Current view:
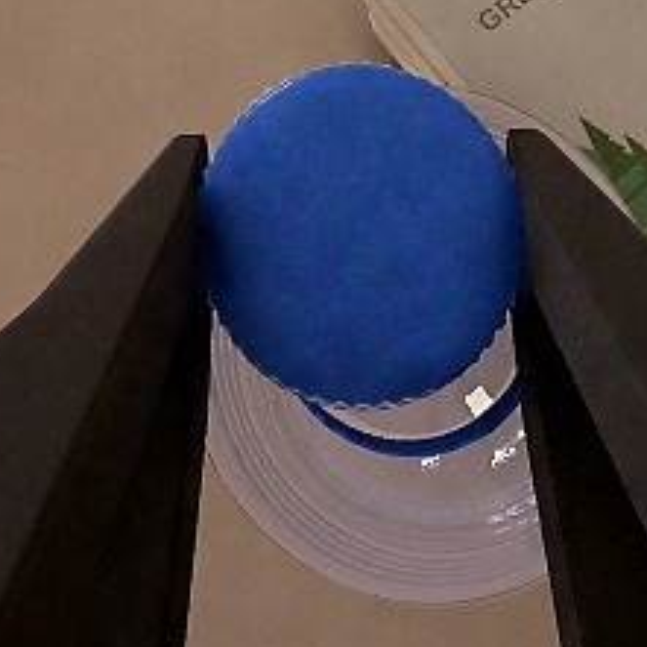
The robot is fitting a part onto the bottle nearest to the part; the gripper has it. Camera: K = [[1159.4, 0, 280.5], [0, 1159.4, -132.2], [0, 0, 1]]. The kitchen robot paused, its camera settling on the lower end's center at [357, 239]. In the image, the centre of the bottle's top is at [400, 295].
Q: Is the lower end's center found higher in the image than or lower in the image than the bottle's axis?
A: Higher

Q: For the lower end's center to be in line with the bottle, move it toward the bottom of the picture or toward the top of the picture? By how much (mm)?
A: Down, 4.6 mm

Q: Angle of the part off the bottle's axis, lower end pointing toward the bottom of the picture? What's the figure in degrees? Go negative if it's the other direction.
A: -0.8

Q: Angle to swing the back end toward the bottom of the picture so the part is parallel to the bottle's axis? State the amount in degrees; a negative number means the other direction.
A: -0.8

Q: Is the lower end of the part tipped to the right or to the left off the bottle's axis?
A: Left

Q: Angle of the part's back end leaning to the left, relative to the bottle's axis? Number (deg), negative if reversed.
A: -5.2
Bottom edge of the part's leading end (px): [362, 410]
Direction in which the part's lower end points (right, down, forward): [0.05, 0.40, 0.92]
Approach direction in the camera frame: [0.14, 0.41, 0.90]

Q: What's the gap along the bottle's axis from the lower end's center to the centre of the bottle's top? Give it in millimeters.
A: Unclear when looking along the axis: probably 1 to 14 mm. A look from the side would settle it.
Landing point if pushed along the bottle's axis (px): [363, 247]
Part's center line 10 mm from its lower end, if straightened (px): [348, 225]
